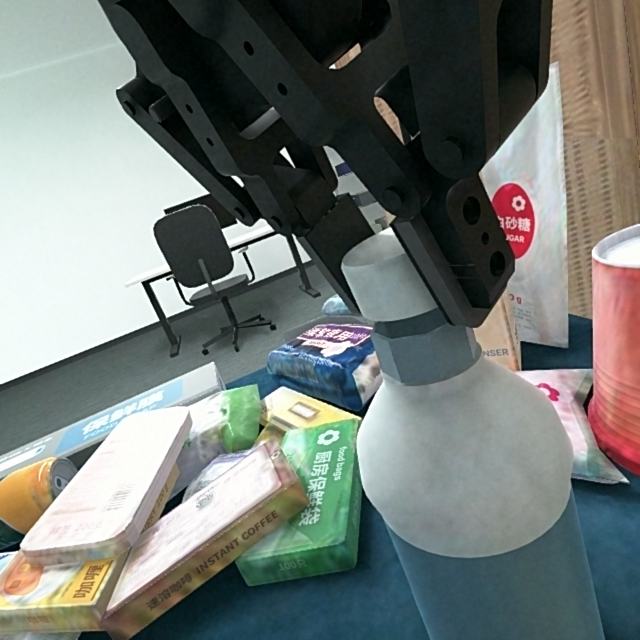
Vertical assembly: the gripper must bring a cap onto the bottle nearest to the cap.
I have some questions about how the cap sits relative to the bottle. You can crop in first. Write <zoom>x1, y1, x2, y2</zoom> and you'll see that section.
<zoom>310, 190, 520, 400</zoom>
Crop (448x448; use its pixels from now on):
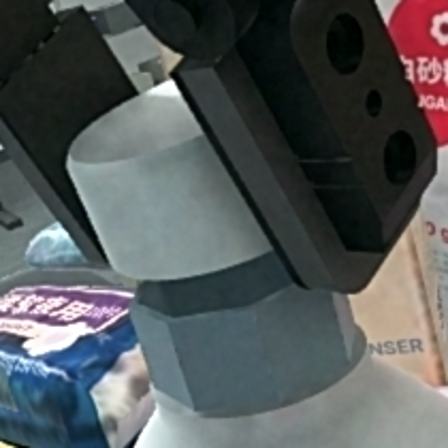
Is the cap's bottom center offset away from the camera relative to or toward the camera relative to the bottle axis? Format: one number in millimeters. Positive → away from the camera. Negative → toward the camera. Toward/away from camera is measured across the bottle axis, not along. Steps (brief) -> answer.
Bottom at (224, 214), bottle at (228, 273)
Gap along the axis ≈ 7.4 mm
Pushed straight on, it lands at (237, 260)
Its miss has a component of 9.9 px away from the camera
Scale that way ≈ 2.36 px/mm
Offset = 9.9 / 2.36 = 4.2 mm
Answer: +4.2
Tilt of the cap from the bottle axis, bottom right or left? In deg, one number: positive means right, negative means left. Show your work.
Bottom at (224, 214)
10 mm back along its center line: (200, 152)
If it were straight, that would be at (205, 149)
The difference has a component of 5.4 px left
At about 7.23 px/mm, that's 5.4 / 7.23 = 0.7 mm
Its upper end leans asin(0.7 / 10) = 4° that way, so its bottom points right
Answer: +4
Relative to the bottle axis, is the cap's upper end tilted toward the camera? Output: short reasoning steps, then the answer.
If it were straight, the cap would be seen about 73° from end-on
It's seen about 69° from end-on
Its upper end leans 73 - 69 = 4° toward the camera, so its bottom points away from the camera
Answer: Yes
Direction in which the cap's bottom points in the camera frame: [0.41, 0.85, 0.34]
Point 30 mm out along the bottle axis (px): (169, 72)
